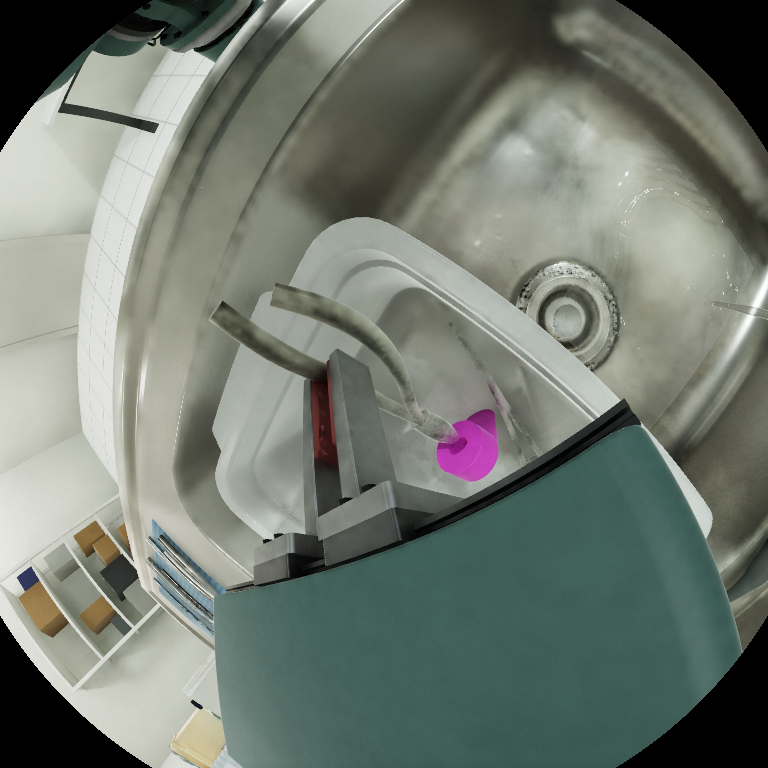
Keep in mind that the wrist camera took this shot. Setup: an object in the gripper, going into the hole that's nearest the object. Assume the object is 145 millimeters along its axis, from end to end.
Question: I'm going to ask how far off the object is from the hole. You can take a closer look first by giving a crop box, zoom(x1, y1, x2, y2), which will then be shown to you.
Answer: zoom(380, 350, 510, 480)
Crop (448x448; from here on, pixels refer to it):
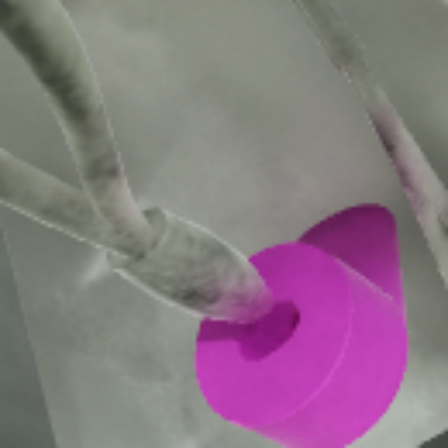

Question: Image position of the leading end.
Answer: (258, 307)

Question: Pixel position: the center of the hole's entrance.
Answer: (268, 331)

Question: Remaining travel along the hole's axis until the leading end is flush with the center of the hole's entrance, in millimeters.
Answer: 9.8 mm

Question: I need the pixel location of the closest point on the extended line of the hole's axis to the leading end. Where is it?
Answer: (236, 312)

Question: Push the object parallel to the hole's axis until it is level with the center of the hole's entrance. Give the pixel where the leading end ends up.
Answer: (290, 326)

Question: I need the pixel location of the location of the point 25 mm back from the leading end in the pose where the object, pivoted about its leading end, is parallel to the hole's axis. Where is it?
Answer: (163, 251)

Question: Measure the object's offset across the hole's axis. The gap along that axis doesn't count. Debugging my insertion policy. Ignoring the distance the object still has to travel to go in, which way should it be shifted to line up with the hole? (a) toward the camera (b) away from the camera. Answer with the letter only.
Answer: b

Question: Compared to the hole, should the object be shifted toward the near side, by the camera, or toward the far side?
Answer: Toward the far side, 4.0 mm.

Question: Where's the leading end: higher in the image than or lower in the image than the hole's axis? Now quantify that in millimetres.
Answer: 2.7 mm higher

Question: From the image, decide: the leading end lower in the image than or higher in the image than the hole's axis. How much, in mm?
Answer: 2.7 mm higher

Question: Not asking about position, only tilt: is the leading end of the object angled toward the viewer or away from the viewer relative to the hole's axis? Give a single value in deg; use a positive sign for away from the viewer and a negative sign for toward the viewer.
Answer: 6

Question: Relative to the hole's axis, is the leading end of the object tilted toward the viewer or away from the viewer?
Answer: away
